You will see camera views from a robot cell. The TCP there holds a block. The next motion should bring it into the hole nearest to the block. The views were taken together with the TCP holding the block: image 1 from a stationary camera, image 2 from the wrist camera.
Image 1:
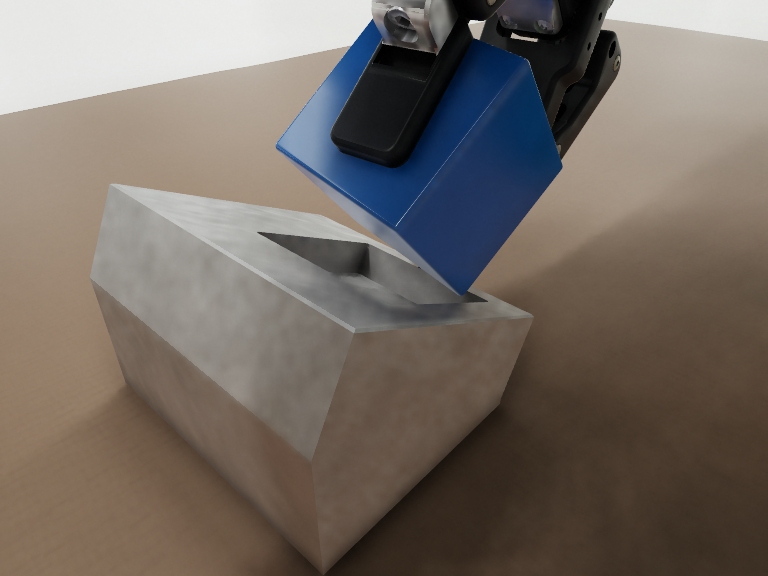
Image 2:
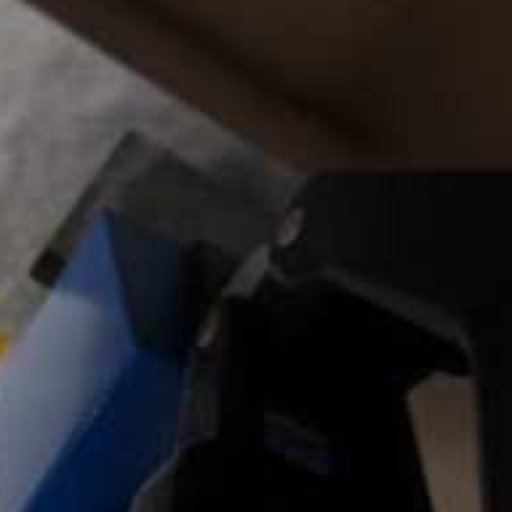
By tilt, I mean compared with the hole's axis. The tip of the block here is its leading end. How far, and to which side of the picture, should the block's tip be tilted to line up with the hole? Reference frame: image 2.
16° to the right
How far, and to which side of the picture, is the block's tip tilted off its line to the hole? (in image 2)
16° to the left
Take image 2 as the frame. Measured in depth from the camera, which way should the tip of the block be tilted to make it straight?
Toward the camera
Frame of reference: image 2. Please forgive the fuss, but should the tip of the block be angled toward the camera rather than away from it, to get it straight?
Yes
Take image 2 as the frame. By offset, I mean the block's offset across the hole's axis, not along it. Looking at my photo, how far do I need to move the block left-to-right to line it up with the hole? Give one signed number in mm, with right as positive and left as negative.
+2.7 mm
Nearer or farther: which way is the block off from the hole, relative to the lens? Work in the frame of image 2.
Farther
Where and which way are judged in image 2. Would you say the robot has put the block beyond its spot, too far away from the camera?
Yes
